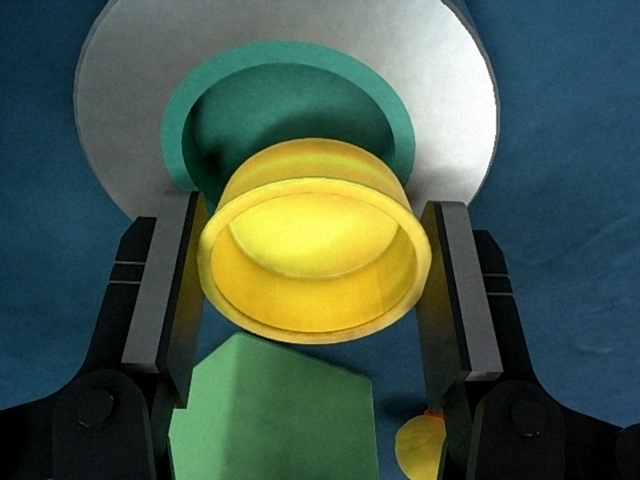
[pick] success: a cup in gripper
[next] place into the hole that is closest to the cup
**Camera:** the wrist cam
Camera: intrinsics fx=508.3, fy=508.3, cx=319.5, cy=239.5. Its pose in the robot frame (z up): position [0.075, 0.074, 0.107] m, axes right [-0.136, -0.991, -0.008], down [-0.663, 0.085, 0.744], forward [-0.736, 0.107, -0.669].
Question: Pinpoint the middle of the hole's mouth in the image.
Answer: [289, 160]
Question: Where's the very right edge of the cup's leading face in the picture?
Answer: [404, 218]
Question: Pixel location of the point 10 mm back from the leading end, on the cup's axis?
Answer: [314, 245]
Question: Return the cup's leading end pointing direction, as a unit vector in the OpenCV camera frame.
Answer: [-0.01, -0.68, 0.73]
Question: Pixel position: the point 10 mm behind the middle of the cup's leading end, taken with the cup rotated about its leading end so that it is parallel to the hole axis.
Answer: [313, 248]
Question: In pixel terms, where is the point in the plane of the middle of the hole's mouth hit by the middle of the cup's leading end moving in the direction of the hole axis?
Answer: [314, 198]
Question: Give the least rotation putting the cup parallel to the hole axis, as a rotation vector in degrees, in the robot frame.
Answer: [-2, -5, 0]
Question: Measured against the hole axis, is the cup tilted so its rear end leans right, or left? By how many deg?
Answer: 1 degree right
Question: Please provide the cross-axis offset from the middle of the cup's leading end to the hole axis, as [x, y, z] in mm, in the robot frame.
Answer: [11.9, 3.8, 0.0]
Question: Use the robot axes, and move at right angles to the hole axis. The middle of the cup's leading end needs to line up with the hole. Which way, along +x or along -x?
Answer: +x
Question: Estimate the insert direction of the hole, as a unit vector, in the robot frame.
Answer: [0.00, 0.00, -1.00]
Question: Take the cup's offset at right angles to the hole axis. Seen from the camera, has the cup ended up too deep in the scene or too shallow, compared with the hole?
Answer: Too deep
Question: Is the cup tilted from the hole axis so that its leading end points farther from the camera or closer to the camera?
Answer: Farther
